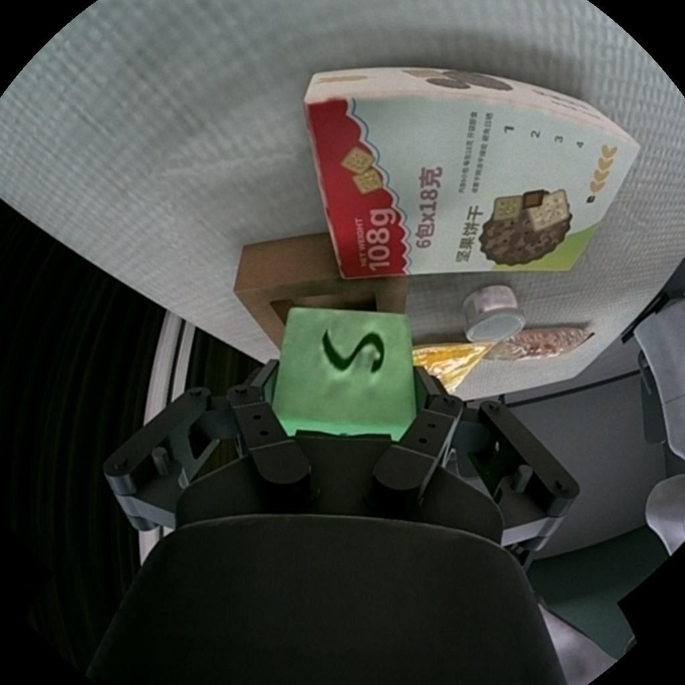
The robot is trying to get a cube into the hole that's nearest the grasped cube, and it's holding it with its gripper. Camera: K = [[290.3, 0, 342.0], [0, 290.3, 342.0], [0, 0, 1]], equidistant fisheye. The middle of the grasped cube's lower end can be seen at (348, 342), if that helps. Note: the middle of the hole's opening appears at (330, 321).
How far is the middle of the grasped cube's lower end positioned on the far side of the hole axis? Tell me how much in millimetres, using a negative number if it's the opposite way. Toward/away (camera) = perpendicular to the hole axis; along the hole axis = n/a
-14
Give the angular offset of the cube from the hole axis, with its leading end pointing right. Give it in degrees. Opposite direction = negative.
4
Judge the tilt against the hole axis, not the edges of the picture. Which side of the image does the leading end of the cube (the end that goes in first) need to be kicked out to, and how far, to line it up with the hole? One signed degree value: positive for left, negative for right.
4°
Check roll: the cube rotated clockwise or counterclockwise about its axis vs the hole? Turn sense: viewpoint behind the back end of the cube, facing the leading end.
clockwise
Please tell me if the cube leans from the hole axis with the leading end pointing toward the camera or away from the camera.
away
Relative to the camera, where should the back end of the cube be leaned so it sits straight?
Away from the camera
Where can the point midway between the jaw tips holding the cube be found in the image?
(346, 379)
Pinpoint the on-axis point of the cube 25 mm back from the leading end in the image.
(346, 375)
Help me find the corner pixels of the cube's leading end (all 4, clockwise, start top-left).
(289, 305), (411, 313), (391, 370), (299, 364)
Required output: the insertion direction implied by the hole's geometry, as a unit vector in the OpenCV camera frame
[-0.02, -0.91, 0.42]
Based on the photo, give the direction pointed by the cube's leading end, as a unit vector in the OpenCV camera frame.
[0.05, -0.82, 0.57]
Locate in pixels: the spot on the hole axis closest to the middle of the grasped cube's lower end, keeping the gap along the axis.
(330, 351)
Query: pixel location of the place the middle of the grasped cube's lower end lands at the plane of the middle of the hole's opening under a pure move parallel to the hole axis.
(346, 311)
